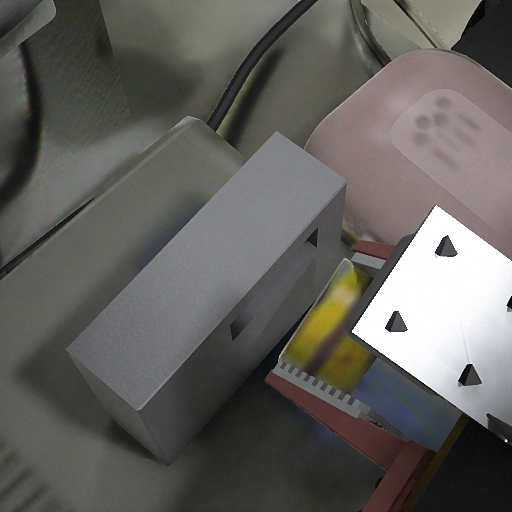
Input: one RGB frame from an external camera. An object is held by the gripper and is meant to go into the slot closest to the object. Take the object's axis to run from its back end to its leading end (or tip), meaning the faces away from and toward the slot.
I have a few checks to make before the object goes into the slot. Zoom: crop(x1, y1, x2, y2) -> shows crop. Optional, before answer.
crop(150, 170, 410, 430)
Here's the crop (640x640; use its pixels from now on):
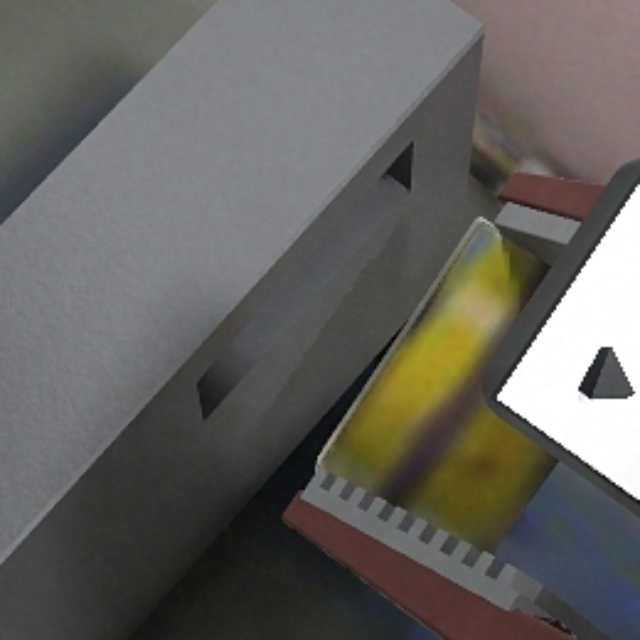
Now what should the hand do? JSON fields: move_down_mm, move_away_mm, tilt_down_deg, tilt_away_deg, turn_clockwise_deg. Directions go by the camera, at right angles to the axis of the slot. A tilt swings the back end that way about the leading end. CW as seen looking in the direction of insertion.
{"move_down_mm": 0.4, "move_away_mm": -0.1, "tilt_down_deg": 4, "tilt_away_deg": -16, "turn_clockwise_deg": 24}
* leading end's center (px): (396, 344)
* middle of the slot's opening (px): (308, 281)
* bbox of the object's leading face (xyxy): [312, 214, 482, 477]
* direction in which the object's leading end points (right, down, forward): [-0.84, -0.55, 0.01]
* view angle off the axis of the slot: 75 deg
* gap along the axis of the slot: 12.8 mm
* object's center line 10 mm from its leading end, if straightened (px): (465, 396)
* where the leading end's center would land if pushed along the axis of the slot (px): (310, 278)
